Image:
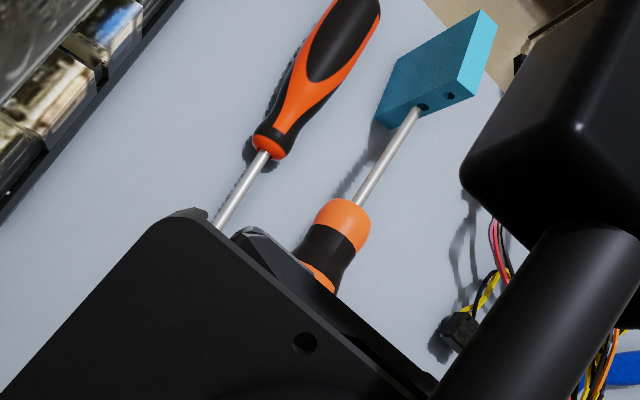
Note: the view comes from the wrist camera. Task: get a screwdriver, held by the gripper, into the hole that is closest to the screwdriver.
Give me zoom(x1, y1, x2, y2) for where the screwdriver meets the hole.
zoom(370, 70, 470, 170)
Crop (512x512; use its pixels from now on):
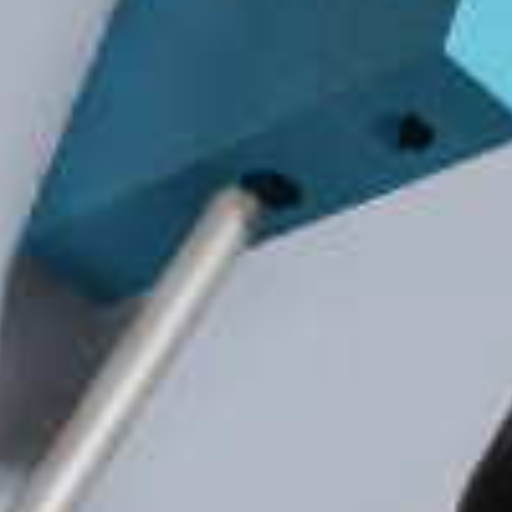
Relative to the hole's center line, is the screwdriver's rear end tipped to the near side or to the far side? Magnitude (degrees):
Near side, 14°
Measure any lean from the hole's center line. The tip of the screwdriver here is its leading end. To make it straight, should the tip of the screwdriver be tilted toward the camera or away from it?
The tip should be tilted 14° toward the camera.
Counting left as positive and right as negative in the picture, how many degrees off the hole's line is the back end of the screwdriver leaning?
9°
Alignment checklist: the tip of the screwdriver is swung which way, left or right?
right
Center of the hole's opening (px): [270, 189]
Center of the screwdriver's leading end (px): [238, 208]
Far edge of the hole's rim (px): [264, 206]
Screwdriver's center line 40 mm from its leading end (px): [75, 462]
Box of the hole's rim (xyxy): [240, 169, 301, 209]
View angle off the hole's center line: 56°
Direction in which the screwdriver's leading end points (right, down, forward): [0.49, -0.70, 0.52]
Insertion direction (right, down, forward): [0.37, -0.87, 0.34]
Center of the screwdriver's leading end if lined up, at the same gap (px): [255, 230]
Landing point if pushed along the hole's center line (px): [253, 167]
